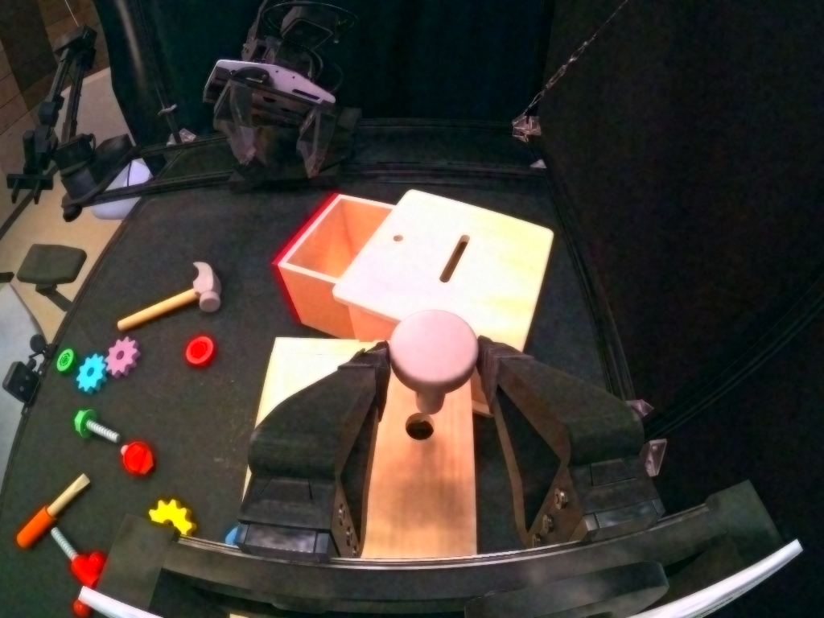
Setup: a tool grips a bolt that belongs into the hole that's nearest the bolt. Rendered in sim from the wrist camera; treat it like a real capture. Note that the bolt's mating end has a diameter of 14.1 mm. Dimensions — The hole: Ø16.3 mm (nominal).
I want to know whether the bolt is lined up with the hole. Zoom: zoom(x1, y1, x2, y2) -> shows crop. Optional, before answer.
zoom(380, 350, 510, 480)
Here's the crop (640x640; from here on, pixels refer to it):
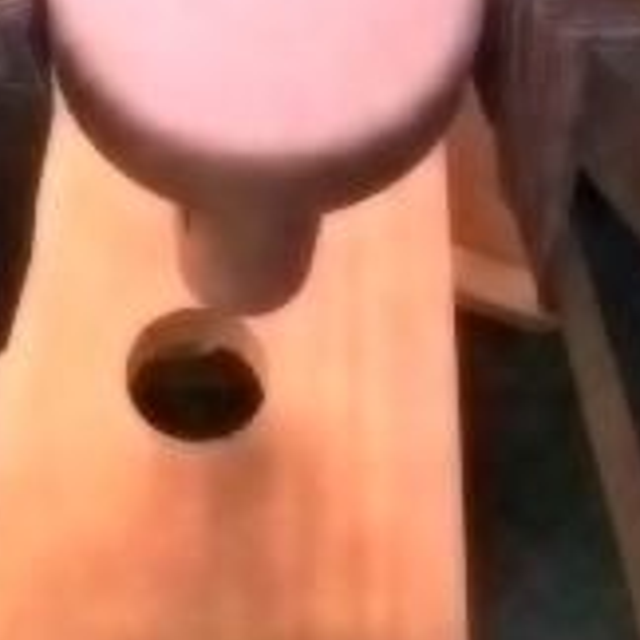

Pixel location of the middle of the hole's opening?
(197, 373)

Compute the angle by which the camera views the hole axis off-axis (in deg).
19°

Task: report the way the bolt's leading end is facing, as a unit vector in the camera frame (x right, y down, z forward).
[0.01, 0.61, 0.79]

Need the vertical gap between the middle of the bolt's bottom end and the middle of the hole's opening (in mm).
26 mm

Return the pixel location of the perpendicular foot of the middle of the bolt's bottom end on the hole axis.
(202, 290)

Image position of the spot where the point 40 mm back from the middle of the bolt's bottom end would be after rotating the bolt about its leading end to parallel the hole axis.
(262, 71)

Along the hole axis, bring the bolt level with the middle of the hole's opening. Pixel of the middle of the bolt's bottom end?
(235, 343)

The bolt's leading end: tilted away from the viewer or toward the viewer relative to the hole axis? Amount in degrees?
toward, 1°

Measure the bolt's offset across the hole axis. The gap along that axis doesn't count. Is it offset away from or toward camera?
Away

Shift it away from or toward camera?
Toward

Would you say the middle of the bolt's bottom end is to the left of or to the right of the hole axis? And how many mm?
right, 4 mm

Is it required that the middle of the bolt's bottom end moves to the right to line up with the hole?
no
